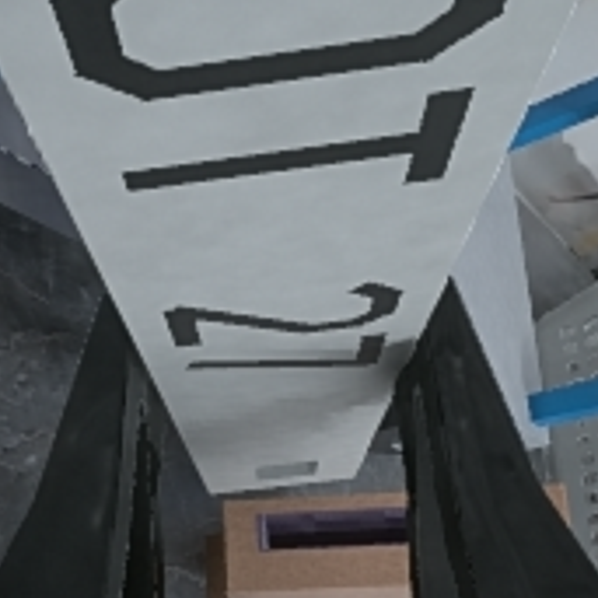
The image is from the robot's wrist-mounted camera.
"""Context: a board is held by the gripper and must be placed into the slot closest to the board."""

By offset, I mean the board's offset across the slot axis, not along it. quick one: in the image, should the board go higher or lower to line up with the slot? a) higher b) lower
b
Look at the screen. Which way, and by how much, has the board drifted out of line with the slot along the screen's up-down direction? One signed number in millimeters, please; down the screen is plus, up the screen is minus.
-10.8 mm
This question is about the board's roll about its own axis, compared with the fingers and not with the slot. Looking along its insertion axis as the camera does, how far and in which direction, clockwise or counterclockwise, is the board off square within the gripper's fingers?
It's 5° counterclockwise off square in the fingers.
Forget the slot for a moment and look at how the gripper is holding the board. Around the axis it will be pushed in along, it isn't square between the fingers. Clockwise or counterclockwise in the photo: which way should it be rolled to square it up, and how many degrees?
clockwise, 5 degrees
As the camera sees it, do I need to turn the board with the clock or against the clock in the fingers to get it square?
with
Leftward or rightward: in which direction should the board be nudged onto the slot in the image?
Rightward
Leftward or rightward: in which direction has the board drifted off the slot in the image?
Leftward
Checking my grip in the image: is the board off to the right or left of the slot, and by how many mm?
Left, 14.2 mm
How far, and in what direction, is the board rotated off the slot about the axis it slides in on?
4 degrees counterclockwise
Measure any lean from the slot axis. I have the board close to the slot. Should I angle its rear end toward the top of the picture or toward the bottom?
Top
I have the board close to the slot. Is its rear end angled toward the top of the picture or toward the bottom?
Bottom
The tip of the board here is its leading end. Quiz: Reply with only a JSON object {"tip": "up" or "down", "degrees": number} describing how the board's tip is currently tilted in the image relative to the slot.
{"tip": "up", "degrees": 5}
